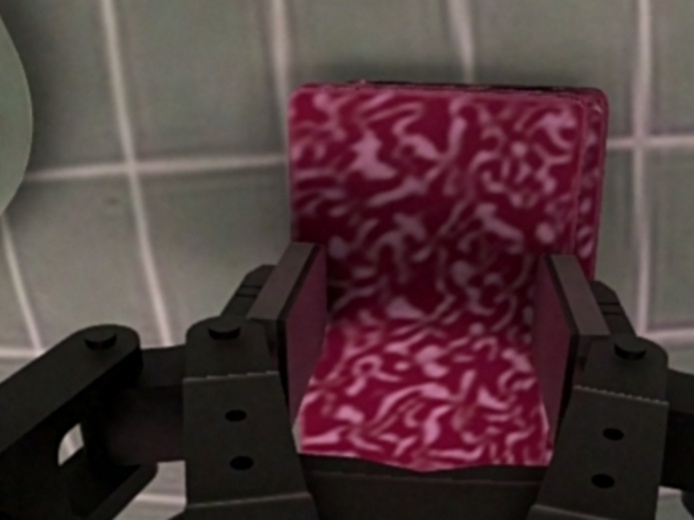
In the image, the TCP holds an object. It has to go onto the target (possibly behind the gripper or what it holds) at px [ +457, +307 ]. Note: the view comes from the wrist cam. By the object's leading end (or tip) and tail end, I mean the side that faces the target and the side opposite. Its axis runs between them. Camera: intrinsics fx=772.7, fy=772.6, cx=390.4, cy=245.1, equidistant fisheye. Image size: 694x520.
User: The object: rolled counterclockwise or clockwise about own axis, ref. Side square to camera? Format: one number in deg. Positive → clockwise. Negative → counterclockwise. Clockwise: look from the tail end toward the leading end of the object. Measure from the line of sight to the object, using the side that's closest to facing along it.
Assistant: 0.6
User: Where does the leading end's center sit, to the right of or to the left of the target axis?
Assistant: Left
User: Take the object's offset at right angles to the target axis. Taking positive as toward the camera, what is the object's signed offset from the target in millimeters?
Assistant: +3.4 mm
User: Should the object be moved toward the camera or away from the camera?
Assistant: away from the camera
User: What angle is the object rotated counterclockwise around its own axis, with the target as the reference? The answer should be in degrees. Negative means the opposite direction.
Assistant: -1.2
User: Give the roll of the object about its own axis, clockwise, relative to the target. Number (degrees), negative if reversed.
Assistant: 1.2
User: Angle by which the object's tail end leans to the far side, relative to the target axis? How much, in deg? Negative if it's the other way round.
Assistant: 1.0
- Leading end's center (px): [431, 296]
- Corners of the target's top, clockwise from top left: [317, 97], [610, 105], [566, 473], [330, 468]
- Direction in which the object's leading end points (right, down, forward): [0.06, -0.39, 0.92]
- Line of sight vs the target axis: 26.3 deg
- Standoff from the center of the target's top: 1.2 mm
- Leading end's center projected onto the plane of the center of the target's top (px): [431, 294]
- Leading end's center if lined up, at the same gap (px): [457, 310]
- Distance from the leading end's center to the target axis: 6.4 mm
